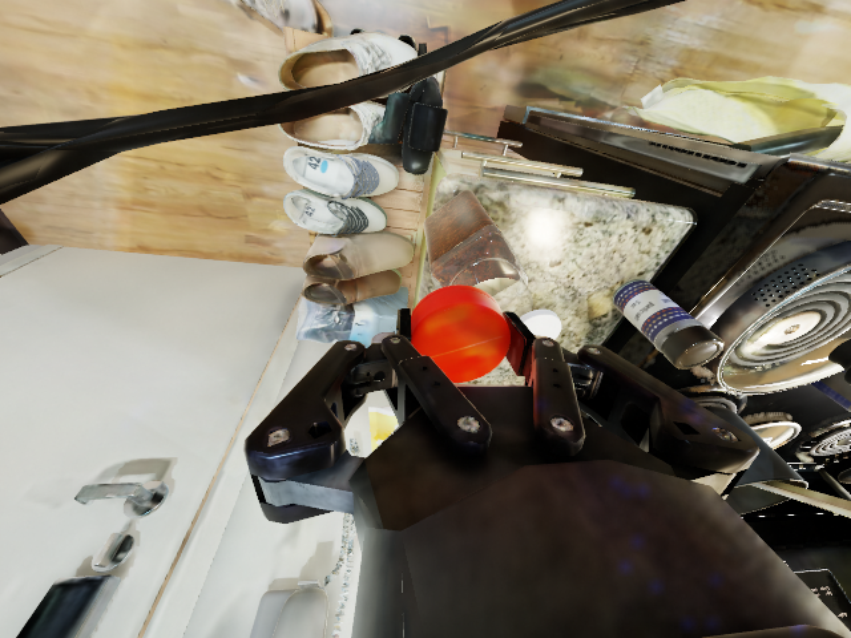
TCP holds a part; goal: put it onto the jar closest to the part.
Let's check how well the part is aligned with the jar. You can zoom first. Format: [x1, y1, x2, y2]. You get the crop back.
[350, 220, 620, 490]
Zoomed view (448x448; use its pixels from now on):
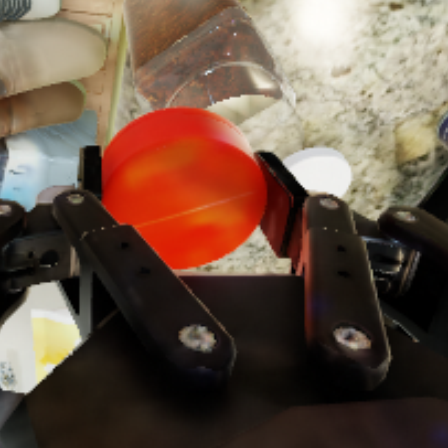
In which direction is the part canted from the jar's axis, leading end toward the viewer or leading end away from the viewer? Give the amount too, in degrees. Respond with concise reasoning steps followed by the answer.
If it were straight, the part would be seen about 43° from end-on
It's seen about 35° from end-on
Its rear end leans 43 - 35 = 8° toward the viewer, so its leading end points away from the viewer
Answer: away, 8°
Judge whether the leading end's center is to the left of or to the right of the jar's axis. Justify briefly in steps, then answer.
Leading end at [175, 174], jar at [237, 151]
Gap along the axis ≈ 8.8 mm
Pushed straight on, it lands at [171, 158]
Its miss has a component of 65.1 px to the left
Scale that way ≈ 2.66 px/mm
Offset = 65.1 / 2.66 = 24.5 mm
Answer: left
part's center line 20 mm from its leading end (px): [183, 208]
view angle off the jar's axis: 42°
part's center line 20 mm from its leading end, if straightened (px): [184, 213]
